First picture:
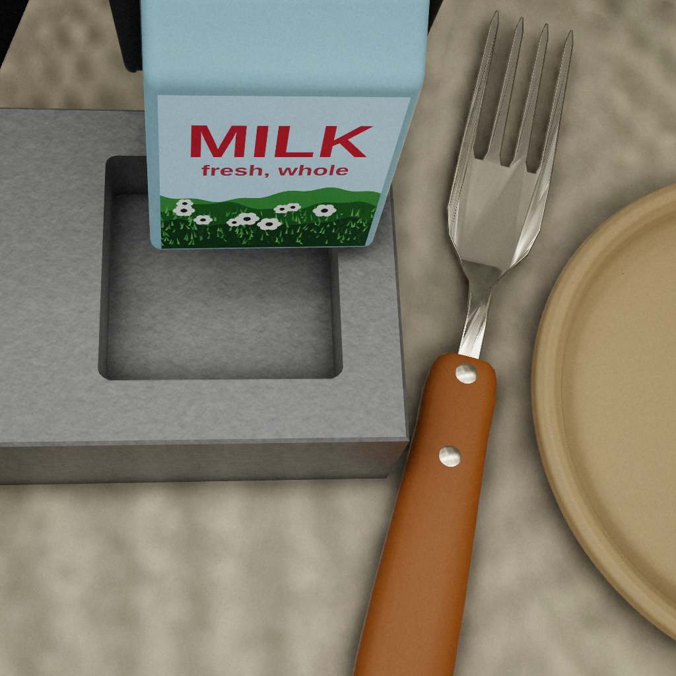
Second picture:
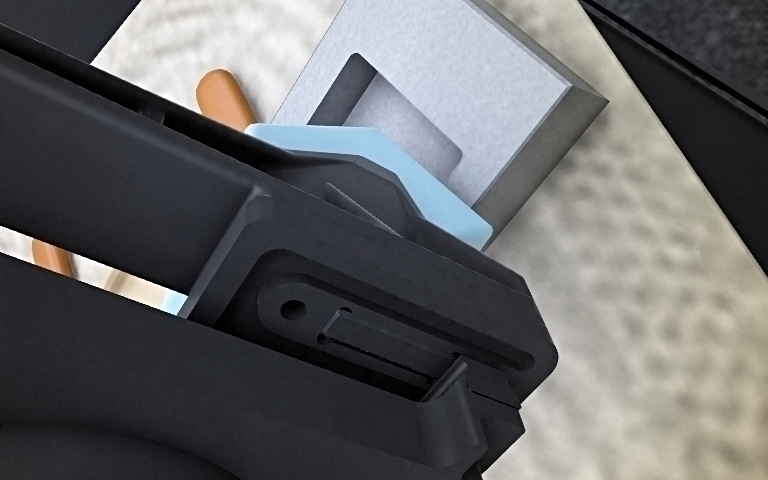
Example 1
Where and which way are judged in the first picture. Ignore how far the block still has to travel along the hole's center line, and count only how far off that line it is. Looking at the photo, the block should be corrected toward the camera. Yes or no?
Yes
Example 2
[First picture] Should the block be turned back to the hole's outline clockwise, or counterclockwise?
clockwise
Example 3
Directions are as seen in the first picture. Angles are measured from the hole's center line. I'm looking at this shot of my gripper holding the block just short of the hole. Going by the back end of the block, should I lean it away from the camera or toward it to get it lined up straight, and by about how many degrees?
Toward the camera, 5°
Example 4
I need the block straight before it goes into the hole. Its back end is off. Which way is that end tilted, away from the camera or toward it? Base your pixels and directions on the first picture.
Away from the camera.
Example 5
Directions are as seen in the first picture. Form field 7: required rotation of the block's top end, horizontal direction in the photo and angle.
Left, 2°
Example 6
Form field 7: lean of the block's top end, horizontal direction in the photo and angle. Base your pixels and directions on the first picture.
Right, 2°
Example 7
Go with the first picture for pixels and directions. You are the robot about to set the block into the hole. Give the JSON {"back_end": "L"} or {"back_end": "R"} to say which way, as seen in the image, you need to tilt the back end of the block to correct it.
{"back_end": "L"}
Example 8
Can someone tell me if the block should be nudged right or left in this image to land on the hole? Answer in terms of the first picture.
It should be nudged left.
